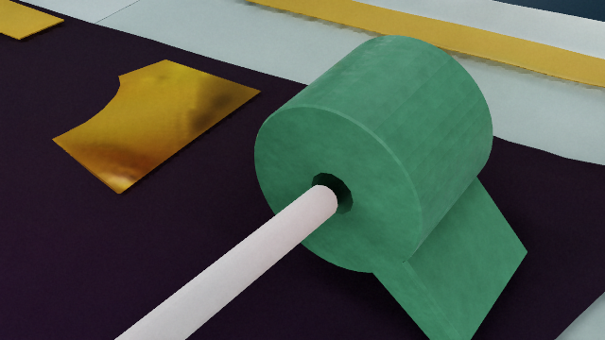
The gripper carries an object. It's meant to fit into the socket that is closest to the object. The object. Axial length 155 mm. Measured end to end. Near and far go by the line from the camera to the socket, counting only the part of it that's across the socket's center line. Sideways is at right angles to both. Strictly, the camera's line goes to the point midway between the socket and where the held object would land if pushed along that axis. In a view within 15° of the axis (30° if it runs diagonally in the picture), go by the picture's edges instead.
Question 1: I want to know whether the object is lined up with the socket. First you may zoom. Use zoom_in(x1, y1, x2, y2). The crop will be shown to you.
zoom_in(260, 150, 390, 280)
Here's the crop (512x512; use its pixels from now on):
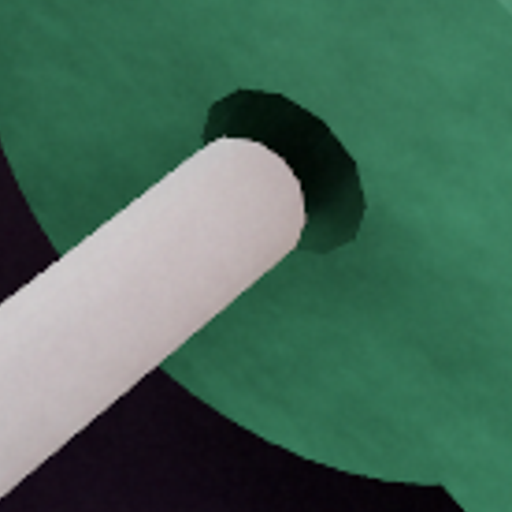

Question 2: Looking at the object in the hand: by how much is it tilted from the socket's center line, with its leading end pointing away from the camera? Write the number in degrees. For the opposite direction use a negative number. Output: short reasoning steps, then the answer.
If it were straight, the object would be seen about 50° from end-on
It's seen about 44° from end-on
Its rear end leans 50 - 44 = 6° towards the camera, so its leading end points away from the camera
So: 6

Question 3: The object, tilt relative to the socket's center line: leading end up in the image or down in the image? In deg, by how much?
4° down

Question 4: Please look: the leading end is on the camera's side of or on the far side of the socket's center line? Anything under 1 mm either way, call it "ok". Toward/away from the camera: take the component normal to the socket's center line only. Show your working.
Leading end at [256, 190], socket at [282, 172]
Gap along the axis ≈ 2.3 mm
Pushed straight in, it lands at [276, 171]
Its miss has a component of 4.0 px away from the camera
Scale that way ≈ 10.11 px/mm
Offset = 4.0 / 10.11 = 0.4 mm
So: ok

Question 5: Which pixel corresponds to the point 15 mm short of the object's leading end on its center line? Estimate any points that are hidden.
[121, 301]

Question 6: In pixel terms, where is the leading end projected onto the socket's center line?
[262, 191]
